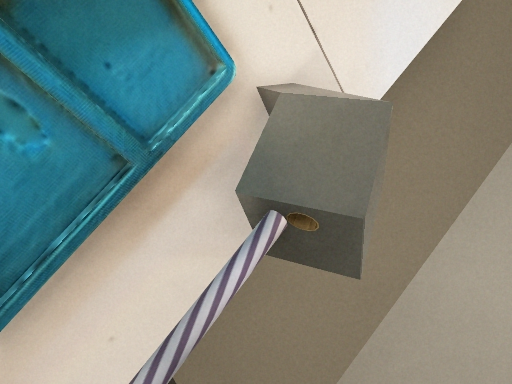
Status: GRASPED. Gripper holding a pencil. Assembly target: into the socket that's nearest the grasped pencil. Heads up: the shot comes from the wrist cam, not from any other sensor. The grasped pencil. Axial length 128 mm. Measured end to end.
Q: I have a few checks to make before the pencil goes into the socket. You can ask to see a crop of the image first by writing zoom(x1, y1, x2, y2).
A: zoom(210, 150, 350, 290)
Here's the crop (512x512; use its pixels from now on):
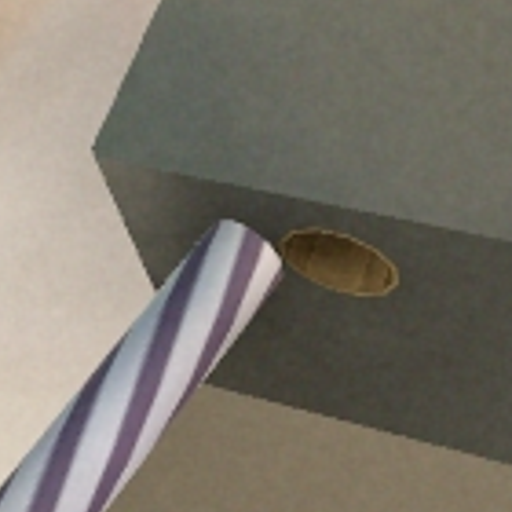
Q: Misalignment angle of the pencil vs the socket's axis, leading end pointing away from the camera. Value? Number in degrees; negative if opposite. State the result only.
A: 2
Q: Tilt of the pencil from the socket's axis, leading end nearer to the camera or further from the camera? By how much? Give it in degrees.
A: 2° further
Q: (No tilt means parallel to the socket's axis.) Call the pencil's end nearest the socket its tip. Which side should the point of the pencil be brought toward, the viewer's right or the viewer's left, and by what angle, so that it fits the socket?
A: The viewer's left, 15°
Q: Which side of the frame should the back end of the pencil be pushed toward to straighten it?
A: Right
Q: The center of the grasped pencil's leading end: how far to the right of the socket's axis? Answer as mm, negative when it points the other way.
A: -8
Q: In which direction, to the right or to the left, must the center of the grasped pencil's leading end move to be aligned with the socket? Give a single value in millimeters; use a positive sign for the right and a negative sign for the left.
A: 8
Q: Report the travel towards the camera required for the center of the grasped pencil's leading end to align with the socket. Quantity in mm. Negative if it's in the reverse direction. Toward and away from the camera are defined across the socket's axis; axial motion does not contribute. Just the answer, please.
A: -2
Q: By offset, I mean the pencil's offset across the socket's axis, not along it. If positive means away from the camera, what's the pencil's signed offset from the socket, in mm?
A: -2 mm
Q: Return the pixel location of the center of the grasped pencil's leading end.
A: (248, 248)
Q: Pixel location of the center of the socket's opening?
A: (338, 263)
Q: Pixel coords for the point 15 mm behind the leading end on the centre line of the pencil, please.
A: (143, 382)
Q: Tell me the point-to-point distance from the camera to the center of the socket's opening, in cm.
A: 11.7 cm
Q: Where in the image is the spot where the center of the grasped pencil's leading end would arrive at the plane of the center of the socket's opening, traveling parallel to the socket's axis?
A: (258, 221)
